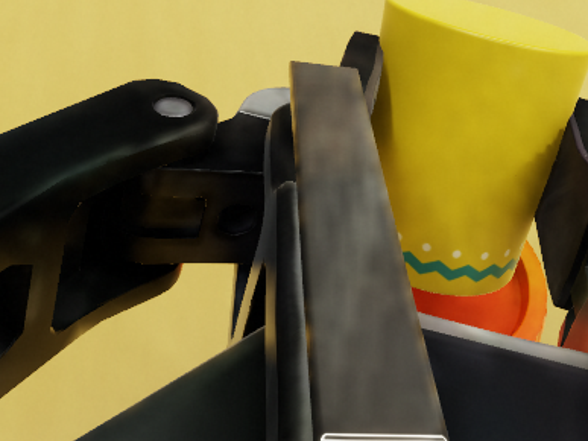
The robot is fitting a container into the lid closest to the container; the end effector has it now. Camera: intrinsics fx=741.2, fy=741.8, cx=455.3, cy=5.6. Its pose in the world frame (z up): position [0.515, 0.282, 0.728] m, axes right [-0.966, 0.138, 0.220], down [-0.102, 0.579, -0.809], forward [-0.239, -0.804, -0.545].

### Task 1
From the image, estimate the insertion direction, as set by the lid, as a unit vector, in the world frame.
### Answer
[0.00, 0.00, -1.00]

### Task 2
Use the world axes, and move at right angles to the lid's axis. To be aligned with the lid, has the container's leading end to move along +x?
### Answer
no

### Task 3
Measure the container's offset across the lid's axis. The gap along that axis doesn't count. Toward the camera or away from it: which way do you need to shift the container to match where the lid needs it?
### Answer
Away

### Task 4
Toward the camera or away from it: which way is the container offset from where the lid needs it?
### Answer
Toward

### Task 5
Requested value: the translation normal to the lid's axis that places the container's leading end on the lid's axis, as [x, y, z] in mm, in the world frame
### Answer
[-6.1, -4.4, 0.0]

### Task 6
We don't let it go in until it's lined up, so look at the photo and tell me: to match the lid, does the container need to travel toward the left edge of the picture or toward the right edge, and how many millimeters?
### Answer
Toward the right edge, 4.0 mm

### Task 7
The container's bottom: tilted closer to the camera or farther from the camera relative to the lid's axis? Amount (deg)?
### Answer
25 deg closer

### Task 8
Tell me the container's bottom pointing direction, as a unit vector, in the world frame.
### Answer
[0.10, 0.42, -0.90]
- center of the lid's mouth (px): (443, 273)
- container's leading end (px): (431, 249)
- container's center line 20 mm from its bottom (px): (455, 157)
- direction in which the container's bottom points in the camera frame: [-0.24, 0.96, 0.13]
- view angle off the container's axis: 64 deg
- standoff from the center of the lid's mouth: 13.9 mm
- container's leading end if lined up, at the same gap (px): (457, 232)
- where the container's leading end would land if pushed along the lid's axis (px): (418, 290)
